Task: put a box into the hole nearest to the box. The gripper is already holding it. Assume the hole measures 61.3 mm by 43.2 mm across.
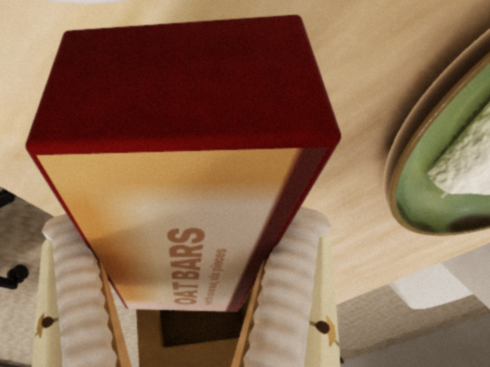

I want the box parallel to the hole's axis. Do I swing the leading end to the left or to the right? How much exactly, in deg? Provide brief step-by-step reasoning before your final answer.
Leading end at (181, 274)
50 mm back along its center line: (180, 229)
If it were straight, that would be at (176, 208)
The difference has a component of 4.0 px to the right
At about 2.34 px/mm, that's 4.0 / 2.34 = 1.7 mm
Its rear end leans asin(1.7 / 50) = 2° that way, so its leading end points to the left
Answer: right, 2°

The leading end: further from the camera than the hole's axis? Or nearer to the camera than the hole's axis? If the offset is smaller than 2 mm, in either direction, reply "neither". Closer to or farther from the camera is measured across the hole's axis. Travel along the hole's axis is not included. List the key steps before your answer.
Leading end at (181, 274), hole at (205, 308)
Gap along the axis ≈ 31.9 mm
Pushed straight in, it lands at (183, 302)
Its miss has a component of 5.2 px further from the camera
Scale that way ≈ 1.4 px/mm
Offset = 5.2 / 1.4 = 3.7 mm
Answer: further

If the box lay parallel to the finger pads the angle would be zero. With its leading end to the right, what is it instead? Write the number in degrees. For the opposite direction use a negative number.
0

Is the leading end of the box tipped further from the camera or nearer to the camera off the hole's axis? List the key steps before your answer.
If it were straight, the box would be seen about 35° from end-on
It's seen about 22° from end-on
Its rear end leans 35 - 22 = 13° nearer to the camera, so its leading end points further from the camera
Answer: further

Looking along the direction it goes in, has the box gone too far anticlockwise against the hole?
No

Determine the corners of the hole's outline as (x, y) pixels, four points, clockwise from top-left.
(154, 285), (244, 273), (265, 334), (161, 348)
